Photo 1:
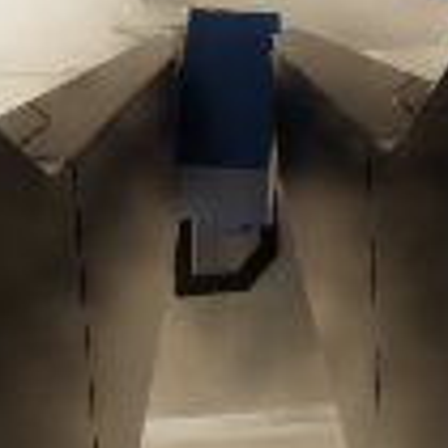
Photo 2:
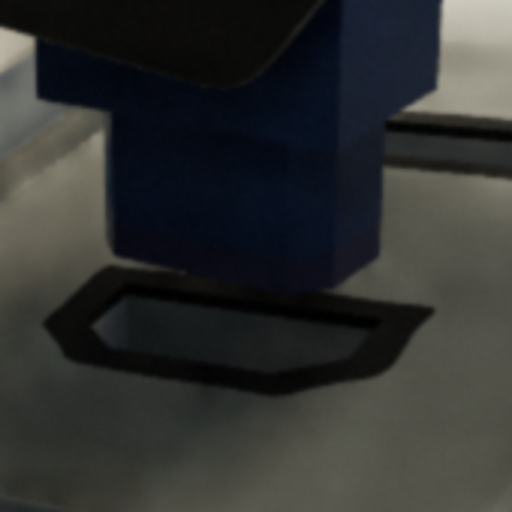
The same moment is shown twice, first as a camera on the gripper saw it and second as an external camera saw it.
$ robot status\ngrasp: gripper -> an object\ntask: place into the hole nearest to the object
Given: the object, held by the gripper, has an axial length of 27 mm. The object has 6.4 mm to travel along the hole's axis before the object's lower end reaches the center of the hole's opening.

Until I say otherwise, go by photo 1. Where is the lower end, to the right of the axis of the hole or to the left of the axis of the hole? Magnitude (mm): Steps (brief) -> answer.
Lower end at [235, 175], hole at [224, 204]
Gap along the axis ≈ 6.4 mm
Pushed straight in, it lands at [236, 192]
Its miss has a component of 13.1 px right
Scale that way ≈ 6.71 px/mm
Offset = 13.1 / 6.71 = 2.0 mm
=> 2.0 mm right

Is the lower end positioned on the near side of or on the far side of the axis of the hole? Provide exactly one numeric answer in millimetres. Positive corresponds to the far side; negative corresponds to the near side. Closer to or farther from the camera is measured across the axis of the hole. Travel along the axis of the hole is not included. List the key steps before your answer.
Photo 1: lower end at [235, 175], hole at [224, 204]
Photo 2: lower end at [231, 253], hole at [220, 329]
Let g be the gap along the axis, d the offset away from photo 1's camera, and s the offset to the right in photo 1
s ≈ 2.0 mm
In photo 1 it looks 3.6 mm out along the axis: 0.35 g + 0.94 d - 0.02 s = 3.6
In photo 2 it looks 4.8 mm out along the axis: 0.91 g - 0.15 d - 0.39 s = 4.8
Solving: g = 6.4 mm, d = 1.5 mm
=> 1.5
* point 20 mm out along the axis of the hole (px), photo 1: [218, 147]
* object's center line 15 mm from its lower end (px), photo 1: [230, 127]
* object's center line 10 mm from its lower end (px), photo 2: [232, 101]
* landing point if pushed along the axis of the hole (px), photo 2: [232, 344]

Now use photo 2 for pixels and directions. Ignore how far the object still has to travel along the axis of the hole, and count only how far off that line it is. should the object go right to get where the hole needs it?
no
